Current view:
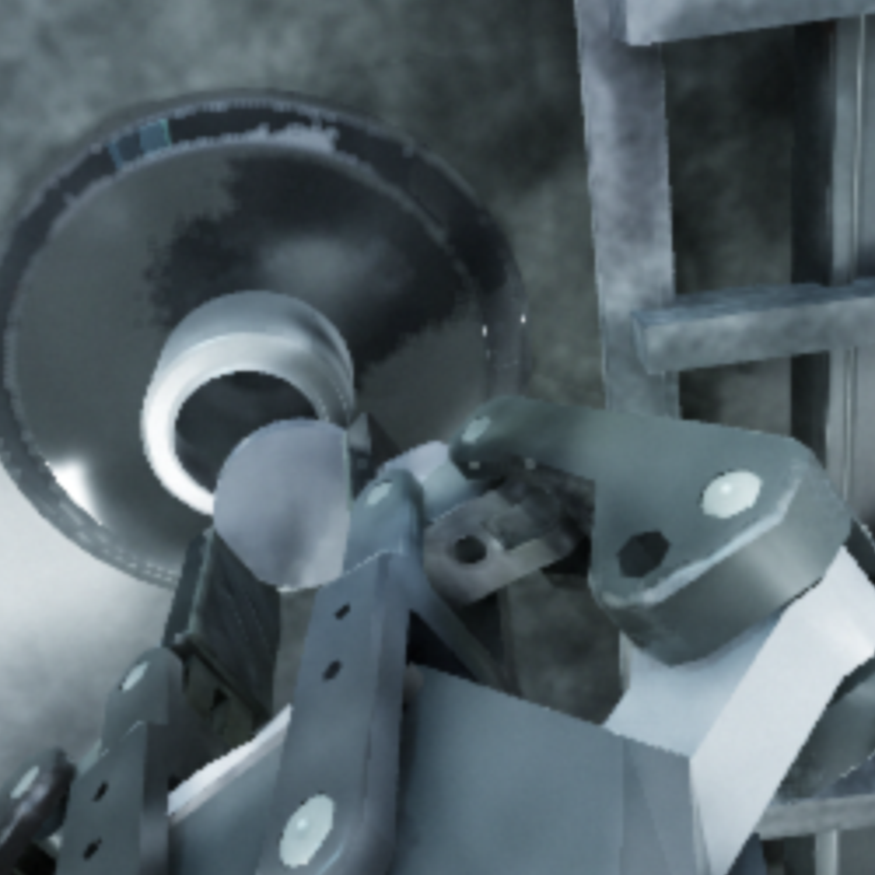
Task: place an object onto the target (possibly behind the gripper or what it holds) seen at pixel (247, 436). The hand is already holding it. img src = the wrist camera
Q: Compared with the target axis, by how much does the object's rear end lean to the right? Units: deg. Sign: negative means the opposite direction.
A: 0.1

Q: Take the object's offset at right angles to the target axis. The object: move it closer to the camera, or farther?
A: Closer

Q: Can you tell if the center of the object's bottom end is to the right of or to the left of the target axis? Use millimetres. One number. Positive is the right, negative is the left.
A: 12.1

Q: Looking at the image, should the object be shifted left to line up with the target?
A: Yes

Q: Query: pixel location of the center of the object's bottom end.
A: (300,497)

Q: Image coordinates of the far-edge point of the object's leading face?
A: (292,574)

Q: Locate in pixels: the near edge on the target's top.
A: (254,363)

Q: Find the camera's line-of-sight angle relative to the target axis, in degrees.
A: 29.2

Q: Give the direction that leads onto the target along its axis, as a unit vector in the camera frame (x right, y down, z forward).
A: [-0.08, -0.27, 0.96]

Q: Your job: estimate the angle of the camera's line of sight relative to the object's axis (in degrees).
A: 25.3

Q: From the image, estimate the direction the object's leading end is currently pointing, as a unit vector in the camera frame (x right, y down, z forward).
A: [-0.10, -0.15, 0.98]

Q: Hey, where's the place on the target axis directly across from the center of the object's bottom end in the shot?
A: (245,448)

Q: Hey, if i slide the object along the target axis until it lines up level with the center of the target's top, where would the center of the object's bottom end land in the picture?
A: (301,484)

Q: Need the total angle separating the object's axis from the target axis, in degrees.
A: 7.4
